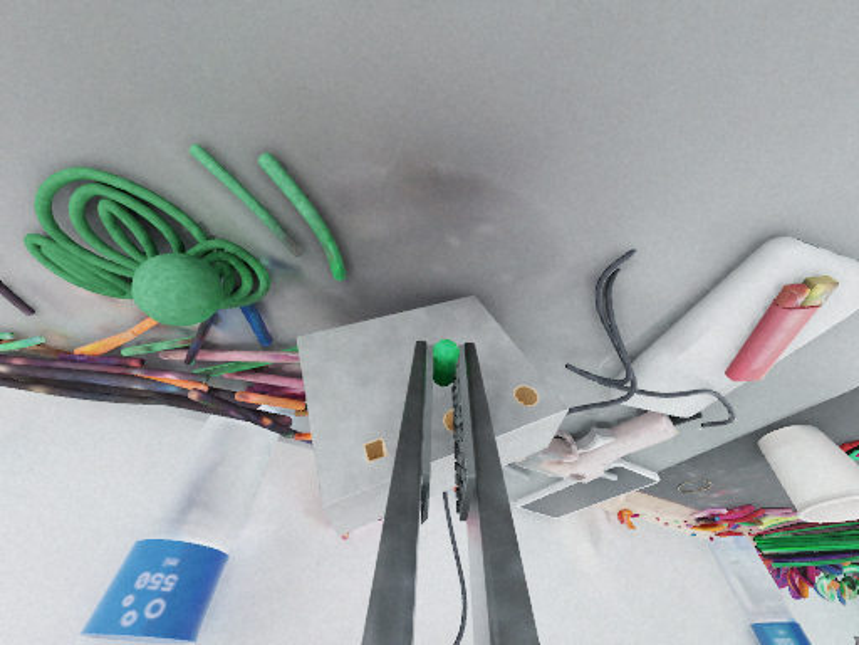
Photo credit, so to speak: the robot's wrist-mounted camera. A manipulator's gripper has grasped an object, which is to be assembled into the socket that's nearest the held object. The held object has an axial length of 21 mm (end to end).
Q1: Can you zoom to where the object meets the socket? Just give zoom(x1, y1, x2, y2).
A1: zoom(350, 280, 520, 450)
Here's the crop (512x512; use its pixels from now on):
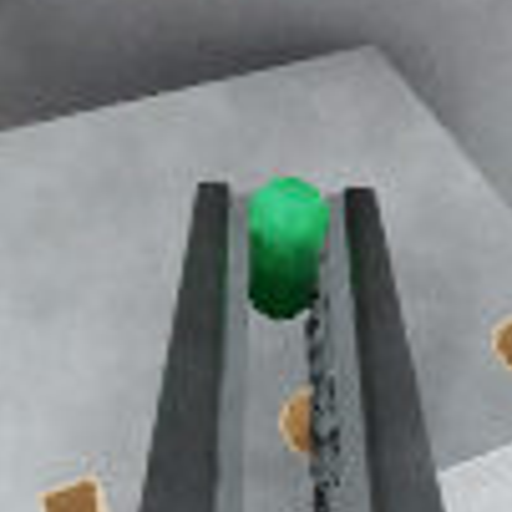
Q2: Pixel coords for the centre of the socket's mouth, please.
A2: [320, 423]
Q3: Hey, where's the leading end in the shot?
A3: [279, 299]
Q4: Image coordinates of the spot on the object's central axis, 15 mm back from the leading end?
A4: [286, 228]
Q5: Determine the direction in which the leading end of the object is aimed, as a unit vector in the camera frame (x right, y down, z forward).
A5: [-0.03, 0.68, 0.73]
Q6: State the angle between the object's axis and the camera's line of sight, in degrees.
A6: 33
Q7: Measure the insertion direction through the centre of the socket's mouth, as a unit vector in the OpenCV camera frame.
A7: [-0.03, 0.74, 0.67]
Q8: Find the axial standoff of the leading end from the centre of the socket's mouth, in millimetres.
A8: 28.2
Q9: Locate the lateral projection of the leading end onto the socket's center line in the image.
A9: [339, 305]
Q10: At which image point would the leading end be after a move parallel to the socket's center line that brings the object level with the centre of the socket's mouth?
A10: [268, 417]
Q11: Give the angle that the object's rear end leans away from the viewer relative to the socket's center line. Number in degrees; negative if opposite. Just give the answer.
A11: -5
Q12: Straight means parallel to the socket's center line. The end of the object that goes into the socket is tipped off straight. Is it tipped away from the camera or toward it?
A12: away
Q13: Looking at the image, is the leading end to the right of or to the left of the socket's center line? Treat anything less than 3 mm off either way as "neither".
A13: Left
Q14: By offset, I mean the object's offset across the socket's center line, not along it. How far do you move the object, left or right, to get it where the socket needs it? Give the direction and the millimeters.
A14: 7.7 mm right
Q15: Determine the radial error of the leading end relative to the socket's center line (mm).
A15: 7.7
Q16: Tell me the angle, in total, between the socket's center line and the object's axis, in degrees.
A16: 5
